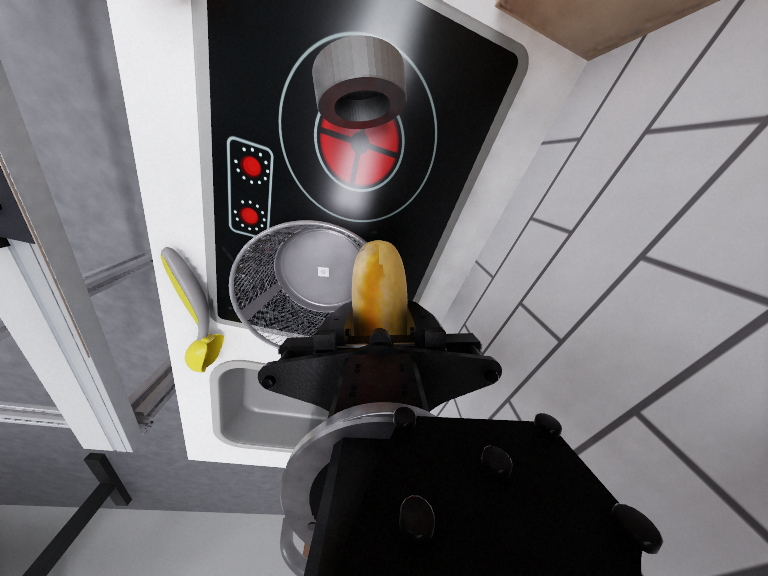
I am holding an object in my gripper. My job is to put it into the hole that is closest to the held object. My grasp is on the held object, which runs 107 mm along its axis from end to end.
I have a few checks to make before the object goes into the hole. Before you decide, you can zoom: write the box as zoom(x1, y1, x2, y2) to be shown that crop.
zoom(140, 40, 480, 380)
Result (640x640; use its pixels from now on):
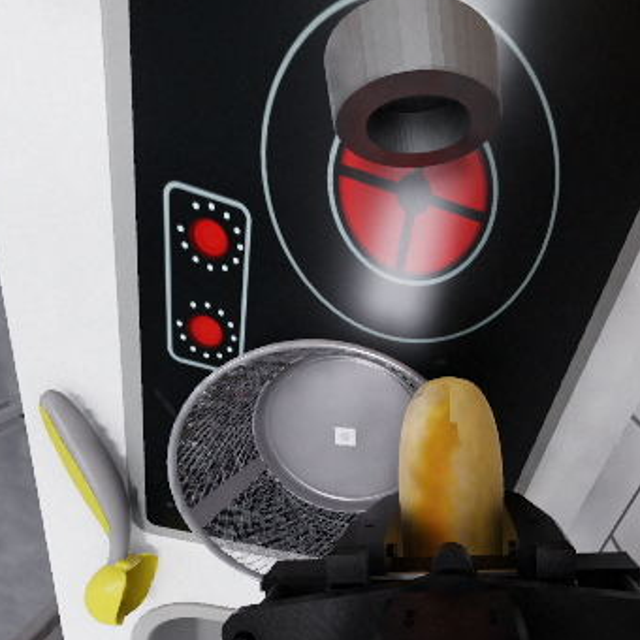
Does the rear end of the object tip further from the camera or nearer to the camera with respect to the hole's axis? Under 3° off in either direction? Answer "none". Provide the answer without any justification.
none
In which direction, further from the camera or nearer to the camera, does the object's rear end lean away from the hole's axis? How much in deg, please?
0°
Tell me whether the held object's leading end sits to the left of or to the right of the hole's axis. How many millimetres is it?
0 mm
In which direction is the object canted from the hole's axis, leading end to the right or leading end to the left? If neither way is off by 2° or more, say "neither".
right
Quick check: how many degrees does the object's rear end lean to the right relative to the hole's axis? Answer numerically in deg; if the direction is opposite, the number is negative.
-5
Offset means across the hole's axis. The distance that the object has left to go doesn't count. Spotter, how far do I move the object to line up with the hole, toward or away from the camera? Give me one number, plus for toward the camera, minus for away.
+8 mm
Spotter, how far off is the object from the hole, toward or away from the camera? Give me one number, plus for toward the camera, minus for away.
-8 mm
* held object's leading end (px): (447, 376)
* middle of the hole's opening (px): (419, 127)
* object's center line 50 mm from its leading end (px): (452, 519)
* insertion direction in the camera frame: [-0.11, -0.97, -0.22]
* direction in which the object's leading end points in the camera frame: [-0.03, -0.98, -0.21]
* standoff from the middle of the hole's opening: 68 mm
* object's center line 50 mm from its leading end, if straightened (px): (463, 518)
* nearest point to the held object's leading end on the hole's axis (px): (446, 376)
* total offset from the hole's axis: 8 mm
